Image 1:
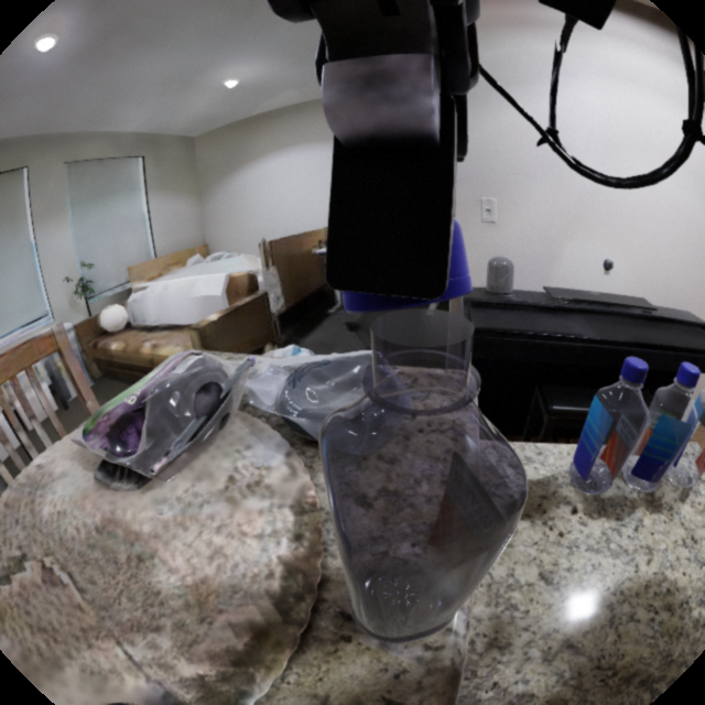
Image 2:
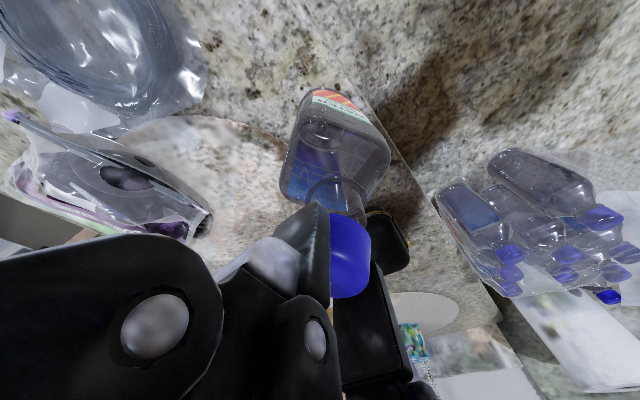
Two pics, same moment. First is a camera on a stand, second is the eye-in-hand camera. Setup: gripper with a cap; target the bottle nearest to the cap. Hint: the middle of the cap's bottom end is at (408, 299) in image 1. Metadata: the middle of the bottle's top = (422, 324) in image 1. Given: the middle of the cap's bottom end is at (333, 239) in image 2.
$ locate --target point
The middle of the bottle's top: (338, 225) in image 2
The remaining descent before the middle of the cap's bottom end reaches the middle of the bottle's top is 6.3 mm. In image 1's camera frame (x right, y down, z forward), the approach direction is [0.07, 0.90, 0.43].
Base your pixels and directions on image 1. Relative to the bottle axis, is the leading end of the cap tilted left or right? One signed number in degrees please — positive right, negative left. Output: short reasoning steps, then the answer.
Leading end at (408, 299)
10 mm back along its center line: (401, 258)
If it were straight, that would be at (407, 258)
The difference has a component of 6.7 px left
At about 4.3 px/mm, that's 6.7 / 4.3 = 1.6 mm
Its rear end leans asin(1.6 / 10) = 9° that way, so its leading end points right
Answer: 9
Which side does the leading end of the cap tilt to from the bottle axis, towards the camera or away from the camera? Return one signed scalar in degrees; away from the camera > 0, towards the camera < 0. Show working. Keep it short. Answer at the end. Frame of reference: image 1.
Leading end at (408, 299)
10 mm back along its center line: (401, 258)
If it were straight, that would be at (407, 258)
The difference has a component of 1.3 px away from the camera
At about 0.69 px/mm, that's 1.3 / 0.69 = 1.9 mm
Its rear end leans asin(1.9 / 10) = 11° that way, so its leading end points towards the camera
Answer: -11
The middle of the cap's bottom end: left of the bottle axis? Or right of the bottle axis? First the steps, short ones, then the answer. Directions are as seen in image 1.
Leading end at (408, 299), bottle at (422, 324)
Gap along the axis ≈ 6.3 mm
Pushed straight on, it lands at (408, 324)
Its miss has a component of 13.5 px left
Scale that way ≈ 4.07 px/mm
Offset = 13.5 / 4.07 = 3.3 mm
Answer: left
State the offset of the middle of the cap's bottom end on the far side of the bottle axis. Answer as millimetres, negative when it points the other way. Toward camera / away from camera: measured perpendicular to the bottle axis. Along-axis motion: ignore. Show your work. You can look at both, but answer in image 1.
Image 1: leading end at (408, 299), bottle at (422, 324)
Image 2: leading end at (333, 239), bottle at (338, 225)
Let g be the gap along the axis, d the offset away from image 1's camera, and s the offset to the right in image 1
s ≈ -3.3 mm
In image 1 it looks 5.9 mm out along the axis: 0.93 g + 0.36 d + 0.01 s = 5.9
In image 2 it looks 5.9 mm out along the axis: 0.72 g - 0.54 d - 0.44 s = 5.9
Solving: g = 6.3 mm, d = 0.2 mm
Answer: 0.2
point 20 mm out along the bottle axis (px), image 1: (422, 242)
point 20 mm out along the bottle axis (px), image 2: (343, 265)
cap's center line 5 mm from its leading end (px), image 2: (331, 249)
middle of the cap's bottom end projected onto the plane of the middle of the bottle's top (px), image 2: (332, 228)
